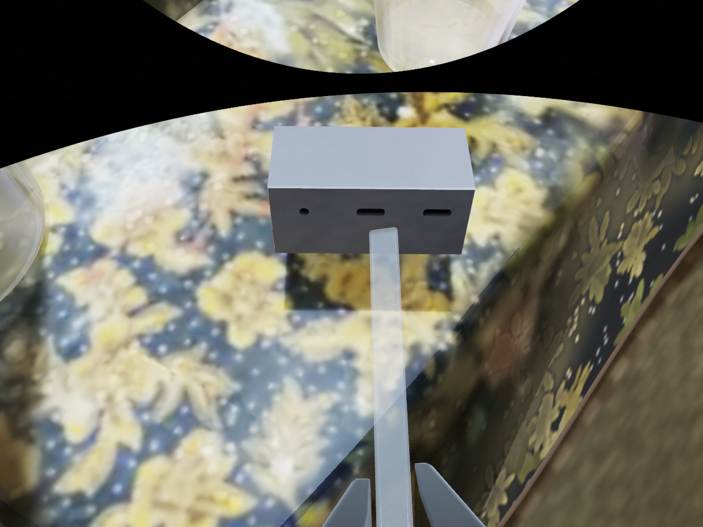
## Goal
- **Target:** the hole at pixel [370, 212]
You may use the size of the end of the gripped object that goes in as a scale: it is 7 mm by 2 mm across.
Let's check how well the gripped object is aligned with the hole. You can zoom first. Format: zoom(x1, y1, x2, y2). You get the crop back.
zoom(260, 100, 530, 370)
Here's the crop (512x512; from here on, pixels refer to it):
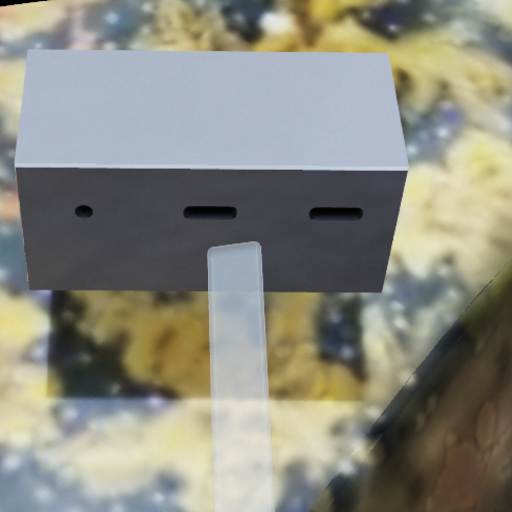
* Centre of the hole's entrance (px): [210, 212]
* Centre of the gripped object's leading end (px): [234, 246]
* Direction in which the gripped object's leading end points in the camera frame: [-0.01, -0.85, 0.53]
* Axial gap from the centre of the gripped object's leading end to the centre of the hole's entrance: 14.3 mm
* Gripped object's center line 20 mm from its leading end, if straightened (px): [239, 367]
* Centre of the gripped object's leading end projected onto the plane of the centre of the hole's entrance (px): [230, 170]

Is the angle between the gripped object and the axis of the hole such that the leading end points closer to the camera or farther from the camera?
Closer

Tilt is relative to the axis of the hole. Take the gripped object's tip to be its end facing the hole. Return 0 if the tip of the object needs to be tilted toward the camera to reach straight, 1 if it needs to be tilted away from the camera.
1

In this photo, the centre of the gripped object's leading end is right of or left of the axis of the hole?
Right

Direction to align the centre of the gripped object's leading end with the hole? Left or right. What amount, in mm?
3.1 mm left

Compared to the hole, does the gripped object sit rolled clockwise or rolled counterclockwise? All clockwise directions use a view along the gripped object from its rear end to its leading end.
Counterclockwise

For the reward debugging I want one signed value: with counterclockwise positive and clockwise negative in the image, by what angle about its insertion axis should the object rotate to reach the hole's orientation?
-13.8°

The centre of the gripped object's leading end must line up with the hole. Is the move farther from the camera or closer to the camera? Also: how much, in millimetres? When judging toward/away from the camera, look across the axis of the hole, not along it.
8.1 mm farther

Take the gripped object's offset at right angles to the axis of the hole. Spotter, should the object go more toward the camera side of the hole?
No
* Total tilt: 8.4°
